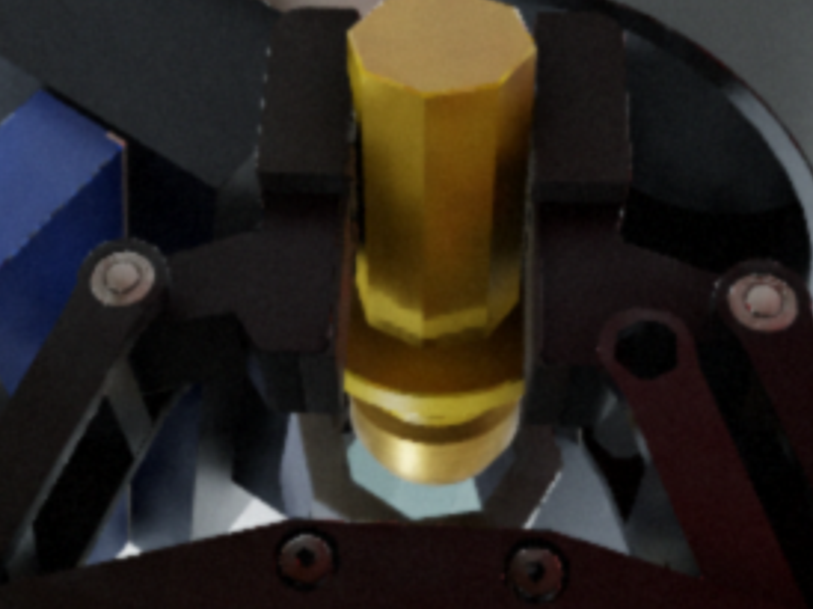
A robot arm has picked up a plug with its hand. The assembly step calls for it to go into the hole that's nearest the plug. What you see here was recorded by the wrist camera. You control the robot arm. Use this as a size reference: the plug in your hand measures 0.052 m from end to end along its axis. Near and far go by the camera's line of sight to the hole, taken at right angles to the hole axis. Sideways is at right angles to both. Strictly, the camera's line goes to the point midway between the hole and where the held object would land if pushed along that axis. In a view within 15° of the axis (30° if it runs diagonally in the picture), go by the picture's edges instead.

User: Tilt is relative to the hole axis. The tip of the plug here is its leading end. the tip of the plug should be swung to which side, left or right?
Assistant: left
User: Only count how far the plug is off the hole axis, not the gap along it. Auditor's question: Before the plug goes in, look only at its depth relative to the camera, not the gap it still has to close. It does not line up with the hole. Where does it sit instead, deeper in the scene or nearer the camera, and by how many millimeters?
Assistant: Nearer the camera, 2.0 mm
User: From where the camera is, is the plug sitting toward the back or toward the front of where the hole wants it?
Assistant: front
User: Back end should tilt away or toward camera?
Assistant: toward
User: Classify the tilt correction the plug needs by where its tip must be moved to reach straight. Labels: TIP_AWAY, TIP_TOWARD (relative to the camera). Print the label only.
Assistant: TIP_AWAY
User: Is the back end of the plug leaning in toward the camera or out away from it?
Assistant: away
